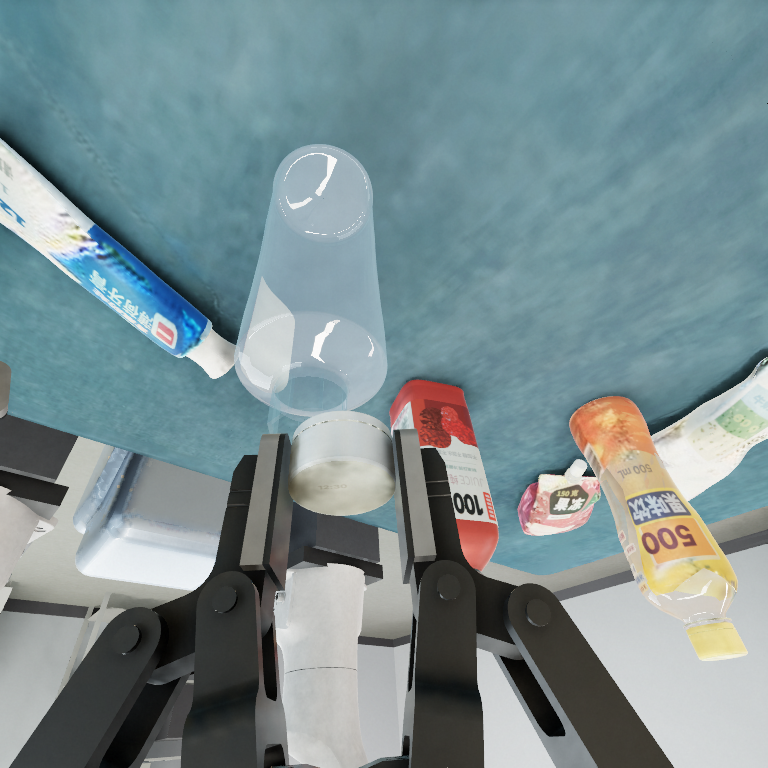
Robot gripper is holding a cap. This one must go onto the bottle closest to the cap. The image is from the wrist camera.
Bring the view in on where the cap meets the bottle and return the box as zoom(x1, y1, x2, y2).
zoom(210, 330, 460, 580)
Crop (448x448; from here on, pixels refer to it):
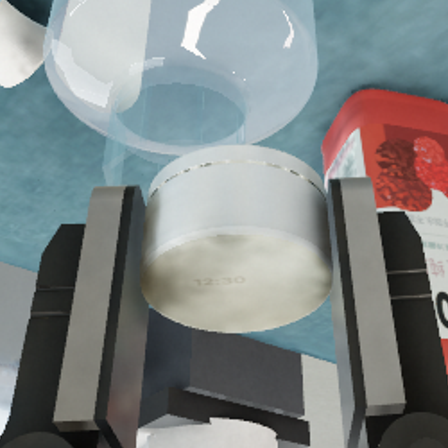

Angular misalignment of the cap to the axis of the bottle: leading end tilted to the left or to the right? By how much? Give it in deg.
0°

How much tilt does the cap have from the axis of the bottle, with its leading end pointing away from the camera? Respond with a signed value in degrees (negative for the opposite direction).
3
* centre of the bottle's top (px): (176, 182)
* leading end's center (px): (238, 201)
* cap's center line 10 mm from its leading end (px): (237, 249)
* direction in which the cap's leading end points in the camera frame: [-0.06, -0.72, 0.69]
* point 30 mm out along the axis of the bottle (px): (164, 344)
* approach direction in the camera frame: [-0.06, -0.75, 0.66]
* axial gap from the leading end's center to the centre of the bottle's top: 4 mm
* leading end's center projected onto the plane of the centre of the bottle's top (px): (238, 181)
